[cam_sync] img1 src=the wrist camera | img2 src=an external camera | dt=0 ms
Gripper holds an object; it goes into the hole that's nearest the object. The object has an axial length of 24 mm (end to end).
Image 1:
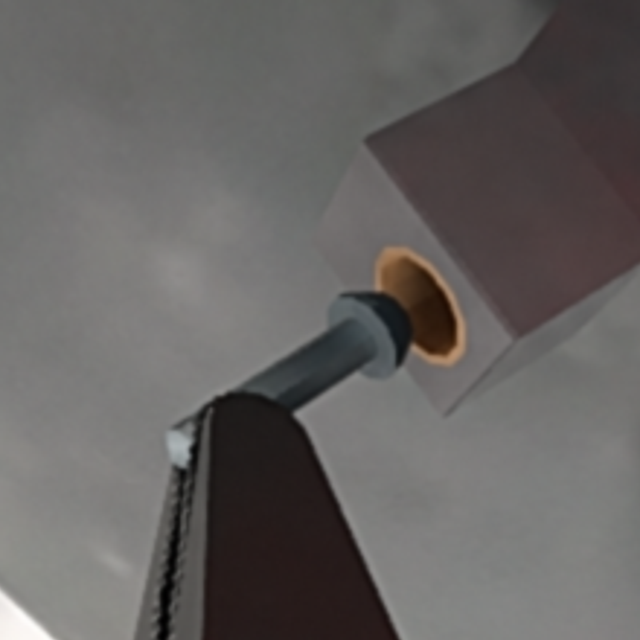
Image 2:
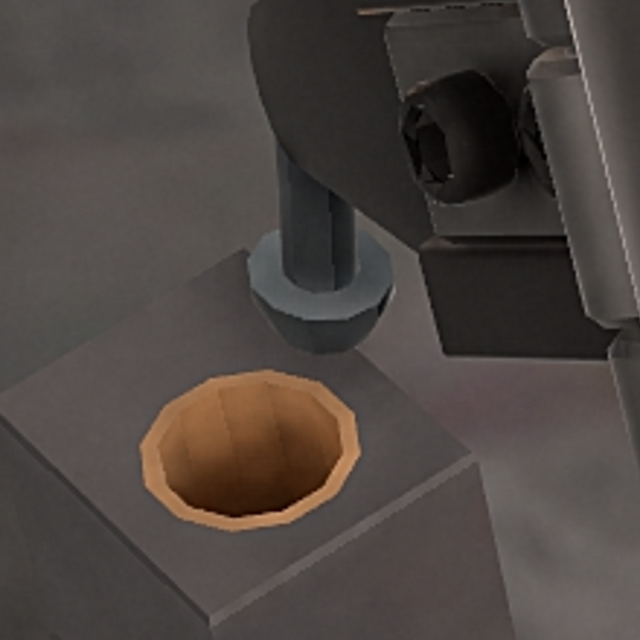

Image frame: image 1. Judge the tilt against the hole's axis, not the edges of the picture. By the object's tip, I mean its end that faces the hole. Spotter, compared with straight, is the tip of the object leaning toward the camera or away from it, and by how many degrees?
Away from the camera, 7°
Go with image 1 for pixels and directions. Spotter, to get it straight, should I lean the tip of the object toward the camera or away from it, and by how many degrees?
Toward the camera, 7°
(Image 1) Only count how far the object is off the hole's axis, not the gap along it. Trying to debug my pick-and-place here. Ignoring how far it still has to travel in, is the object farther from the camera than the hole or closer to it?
Closer
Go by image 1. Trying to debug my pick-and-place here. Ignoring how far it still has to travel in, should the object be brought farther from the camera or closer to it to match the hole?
Farther
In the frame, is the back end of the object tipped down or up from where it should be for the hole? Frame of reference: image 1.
down
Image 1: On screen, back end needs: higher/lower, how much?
Higher, 2°
